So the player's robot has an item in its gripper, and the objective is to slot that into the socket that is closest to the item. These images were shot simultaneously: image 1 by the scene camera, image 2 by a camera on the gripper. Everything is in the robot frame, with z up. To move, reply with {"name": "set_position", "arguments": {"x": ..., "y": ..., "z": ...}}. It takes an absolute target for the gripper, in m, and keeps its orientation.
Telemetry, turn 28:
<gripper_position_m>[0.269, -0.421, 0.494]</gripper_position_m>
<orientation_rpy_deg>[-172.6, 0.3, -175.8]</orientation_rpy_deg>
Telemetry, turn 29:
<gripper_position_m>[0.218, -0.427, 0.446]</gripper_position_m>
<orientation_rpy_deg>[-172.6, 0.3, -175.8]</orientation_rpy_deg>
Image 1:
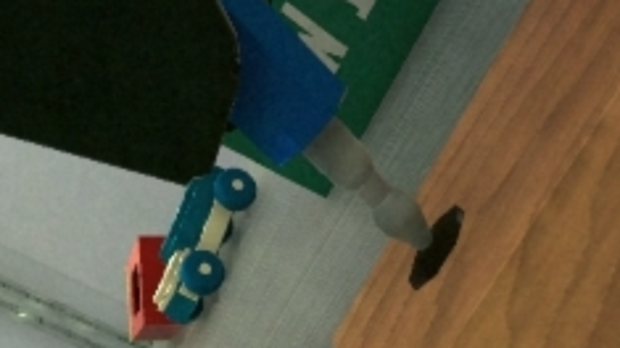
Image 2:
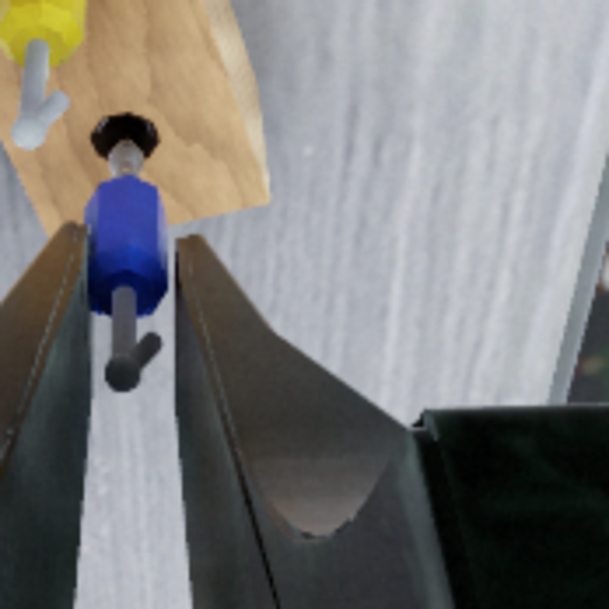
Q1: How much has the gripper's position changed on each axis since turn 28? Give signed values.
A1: [-0.051, -0.006, -0.048]
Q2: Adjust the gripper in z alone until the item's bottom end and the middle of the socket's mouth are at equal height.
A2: {"name": "set_position", "arguments": {"x": 0.218, "y": -0.427, "z": 0.445}}
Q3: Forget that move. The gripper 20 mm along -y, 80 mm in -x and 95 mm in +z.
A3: {"name": "set_position", "arguments": {"x": 0.138, "y": -0.447, "z": 0.541}}
